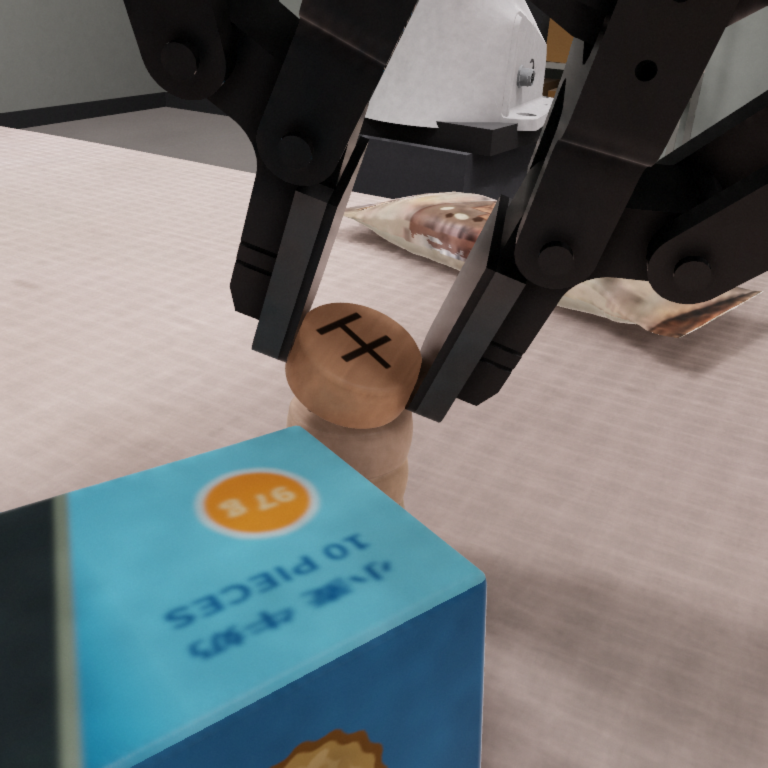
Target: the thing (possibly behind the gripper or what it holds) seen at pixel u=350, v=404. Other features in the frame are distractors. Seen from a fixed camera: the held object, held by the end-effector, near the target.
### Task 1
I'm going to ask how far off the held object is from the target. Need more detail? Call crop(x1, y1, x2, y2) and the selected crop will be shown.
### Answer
crop(210, 270, 490, 550)
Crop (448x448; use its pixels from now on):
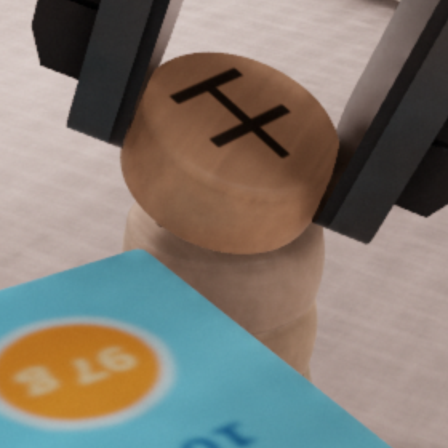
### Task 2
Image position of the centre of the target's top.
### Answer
(225,215)
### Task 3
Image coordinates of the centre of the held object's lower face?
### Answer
(216,181)
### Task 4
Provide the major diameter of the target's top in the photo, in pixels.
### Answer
196 px
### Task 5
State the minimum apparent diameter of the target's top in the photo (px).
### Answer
92 px
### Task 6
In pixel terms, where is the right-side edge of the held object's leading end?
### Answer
(312,204)
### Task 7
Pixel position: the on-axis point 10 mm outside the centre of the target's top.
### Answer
(228,141)
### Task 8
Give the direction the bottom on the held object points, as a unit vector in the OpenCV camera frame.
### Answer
[-0.33, 0.69, 0.65]
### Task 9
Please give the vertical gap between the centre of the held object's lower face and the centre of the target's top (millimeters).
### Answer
6 mm
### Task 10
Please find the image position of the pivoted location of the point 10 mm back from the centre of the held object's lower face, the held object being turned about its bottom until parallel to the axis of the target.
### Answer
(219,104)
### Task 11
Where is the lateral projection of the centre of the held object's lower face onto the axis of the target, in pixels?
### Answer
(227,174)
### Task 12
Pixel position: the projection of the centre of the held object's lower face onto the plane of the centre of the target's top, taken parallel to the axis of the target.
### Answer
(215,222)
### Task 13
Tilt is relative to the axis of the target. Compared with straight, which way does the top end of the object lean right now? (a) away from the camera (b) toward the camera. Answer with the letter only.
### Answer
b
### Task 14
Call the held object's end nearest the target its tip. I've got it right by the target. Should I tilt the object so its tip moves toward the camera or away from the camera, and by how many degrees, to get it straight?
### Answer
Tip toward the camera, 17°
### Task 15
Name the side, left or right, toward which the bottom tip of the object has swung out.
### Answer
left
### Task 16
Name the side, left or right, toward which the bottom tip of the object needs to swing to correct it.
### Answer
right
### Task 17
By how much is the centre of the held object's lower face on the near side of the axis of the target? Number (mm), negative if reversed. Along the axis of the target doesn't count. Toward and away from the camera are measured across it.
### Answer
2
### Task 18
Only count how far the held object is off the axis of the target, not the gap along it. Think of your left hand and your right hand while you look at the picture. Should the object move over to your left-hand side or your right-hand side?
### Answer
It should move over to the right-hand side.
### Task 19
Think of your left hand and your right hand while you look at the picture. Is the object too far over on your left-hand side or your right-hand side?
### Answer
It's too far over on the left-hand side.
